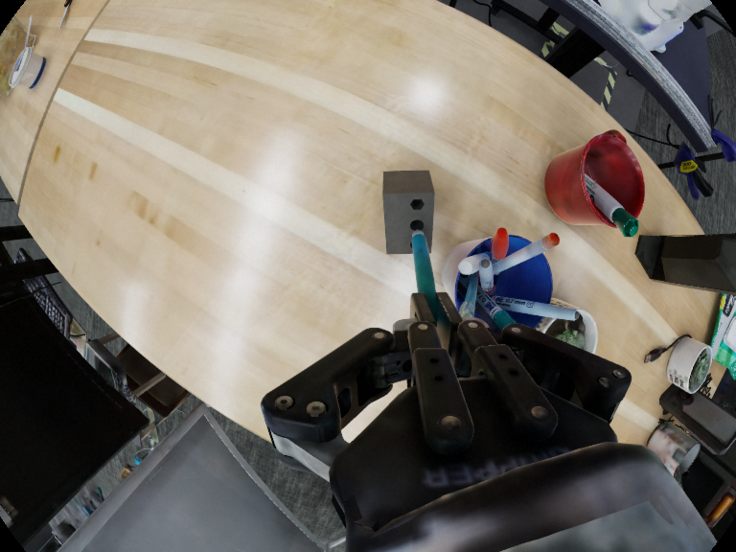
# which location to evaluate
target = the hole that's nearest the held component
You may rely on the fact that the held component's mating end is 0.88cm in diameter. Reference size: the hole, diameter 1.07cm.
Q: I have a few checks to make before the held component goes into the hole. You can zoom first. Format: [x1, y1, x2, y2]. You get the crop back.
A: [380, 180, 480, 280]
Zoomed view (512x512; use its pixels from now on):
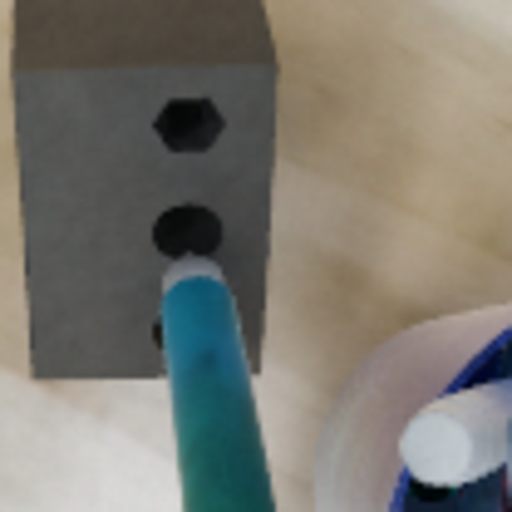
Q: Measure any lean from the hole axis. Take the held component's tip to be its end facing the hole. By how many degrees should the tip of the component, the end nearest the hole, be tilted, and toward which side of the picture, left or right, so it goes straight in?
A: 1.7° to the right
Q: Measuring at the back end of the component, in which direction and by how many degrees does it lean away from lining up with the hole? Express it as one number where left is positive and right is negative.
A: -1.7°
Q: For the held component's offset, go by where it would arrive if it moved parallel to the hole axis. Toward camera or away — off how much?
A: 3.2 mm away from the camera.
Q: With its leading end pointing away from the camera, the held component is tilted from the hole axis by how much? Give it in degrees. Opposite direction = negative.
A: 6.9
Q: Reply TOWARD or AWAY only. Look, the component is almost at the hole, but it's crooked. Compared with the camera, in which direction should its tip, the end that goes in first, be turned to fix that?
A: TOWARD
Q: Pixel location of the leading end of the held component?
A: [189, 254]
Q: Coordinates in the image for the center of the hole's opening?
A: [188, 233]
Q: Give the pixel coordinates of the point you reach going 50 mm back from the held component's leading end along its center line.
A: [222, 461]
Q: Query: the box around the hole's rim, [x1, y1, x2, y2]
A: [152, 203, 223, 262]
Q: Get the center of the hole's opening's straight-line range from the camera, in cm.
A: 23.0 cm
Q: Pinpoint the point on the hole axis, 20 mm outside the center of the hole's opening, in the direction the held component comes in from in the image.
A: [197, 319]
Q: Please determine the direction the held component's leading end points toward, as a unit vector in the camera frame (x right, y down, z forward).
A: [0.05, -0.63, 0.78]
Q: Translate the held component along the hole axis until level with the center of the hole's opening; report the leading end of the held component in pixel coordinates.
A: [188, 250]
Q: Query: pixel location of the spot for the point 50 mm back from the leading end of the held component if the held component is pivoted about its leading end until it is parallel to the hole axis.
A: [213, 498]
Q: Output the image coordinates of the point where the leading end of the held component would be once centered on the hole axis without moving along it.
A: [188, 237]
